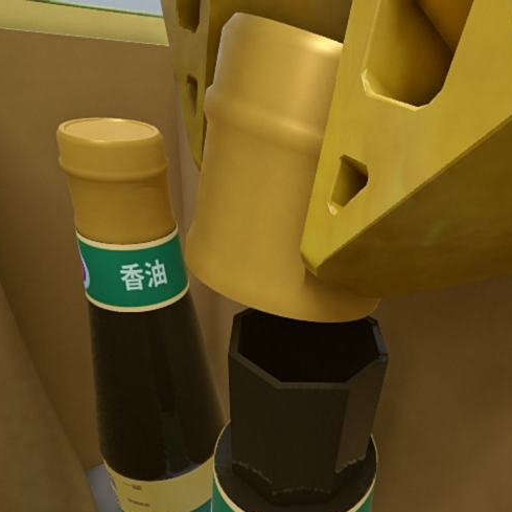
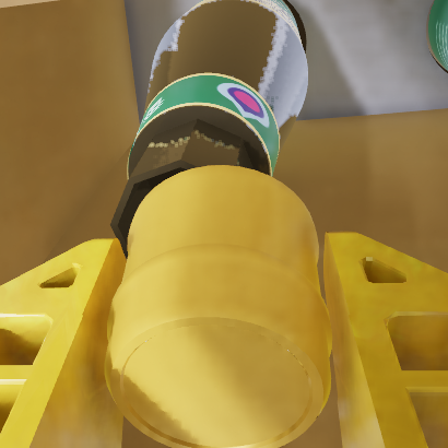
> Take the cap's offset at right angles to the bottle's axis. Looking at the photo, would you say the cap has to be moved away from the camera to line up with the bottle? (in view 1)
No
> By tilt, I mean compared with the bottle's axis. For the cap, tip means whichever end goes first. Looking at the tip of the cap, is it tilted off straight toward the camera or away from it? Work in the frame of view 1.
Toward
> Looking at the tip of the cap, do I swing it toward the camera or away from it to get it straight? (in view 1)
Away
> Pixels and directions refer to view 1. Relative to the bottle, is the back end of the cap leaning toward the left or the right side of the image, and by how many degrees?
Toward the right side, 10 degrees
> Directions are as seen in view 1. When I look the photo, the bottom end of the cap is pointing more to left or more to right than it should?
left
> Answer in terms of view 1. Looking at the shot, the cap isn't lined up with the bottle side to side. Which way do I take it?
Right
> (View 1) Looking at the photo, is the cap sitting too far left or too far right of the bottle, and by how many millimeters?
Too far left, 4.7 mm
